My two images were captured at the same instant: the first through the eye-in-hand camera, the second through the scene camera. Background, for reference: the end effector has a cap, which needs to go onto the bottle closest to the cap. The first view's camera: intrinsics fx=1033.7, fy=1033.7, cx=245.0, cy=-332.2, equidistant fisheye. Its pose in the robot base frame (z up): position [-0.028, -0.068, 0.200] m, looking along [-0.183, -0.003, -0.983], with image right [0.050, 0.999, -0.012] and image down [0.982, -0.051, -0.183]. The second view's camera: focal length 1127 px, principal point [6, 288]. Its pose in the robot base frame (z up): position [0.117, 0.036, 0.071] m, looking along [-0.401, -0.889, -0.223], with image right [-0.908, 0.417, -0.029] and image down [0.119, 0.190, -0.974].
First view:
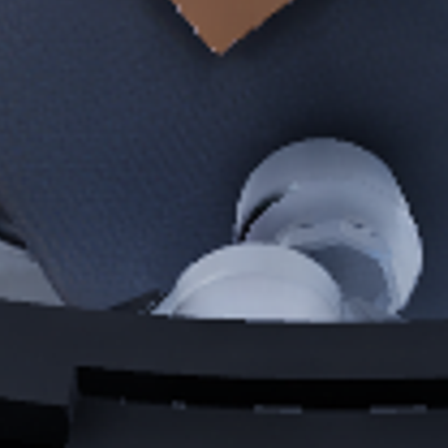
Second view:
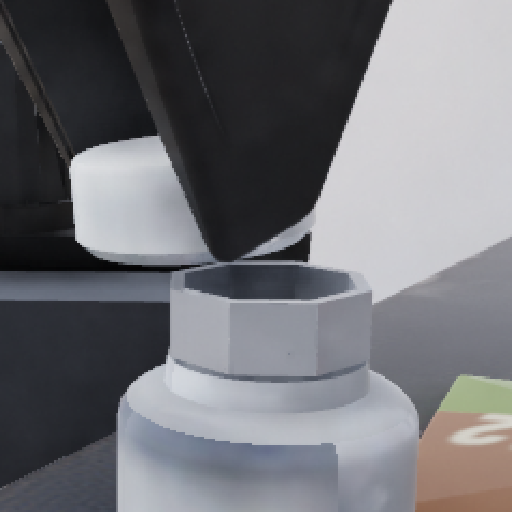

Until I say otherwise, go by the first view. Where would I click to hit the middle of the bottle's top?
[332, 296]
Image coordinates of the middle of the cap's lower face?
[256, 314]
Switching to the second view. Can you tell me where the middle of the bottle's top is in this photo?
[267, 280]
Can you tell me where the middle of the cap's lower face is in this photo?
[194, 240]
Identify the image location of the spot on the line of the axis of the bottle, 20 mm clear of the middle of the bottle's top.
[271, 91]
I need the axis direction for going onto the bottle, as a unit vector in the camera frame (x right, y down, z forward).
[0.03, 0.97, 0.22]
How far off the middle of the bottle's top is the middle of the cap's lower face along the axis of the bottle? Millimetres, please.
2.6 mm
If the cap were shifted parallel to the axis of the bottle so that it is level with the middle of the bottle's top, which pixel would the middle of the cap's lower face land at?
[194, 263]
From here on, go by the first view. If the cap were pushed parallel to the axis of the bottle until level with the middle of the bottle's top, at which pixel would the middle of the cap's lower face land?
[256, 307]
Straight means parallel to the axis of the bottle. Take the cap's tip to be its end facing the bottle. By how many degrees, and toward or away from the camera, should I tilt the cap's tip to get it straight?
4.2 degrees, away from the camera.
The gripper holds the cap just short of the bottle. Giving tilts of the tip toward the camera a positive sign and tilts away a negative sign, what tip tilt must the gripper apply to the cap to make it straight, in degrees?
-4.2°
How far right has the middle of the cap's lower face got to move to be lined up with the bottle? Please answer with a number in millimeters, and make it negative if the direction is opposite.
11.9
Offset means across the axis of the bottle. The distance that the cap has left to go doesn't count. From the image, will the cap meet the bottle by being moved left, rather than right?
No
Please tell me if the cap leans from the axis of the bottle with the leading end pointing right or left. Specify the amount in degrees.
1.6° right
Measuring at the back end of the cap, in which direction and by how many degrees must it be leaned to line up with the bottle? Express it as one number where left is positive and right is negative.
-1.6°
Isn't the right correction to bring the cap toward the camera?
Yes
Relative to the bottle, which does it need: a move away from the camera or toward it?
toward
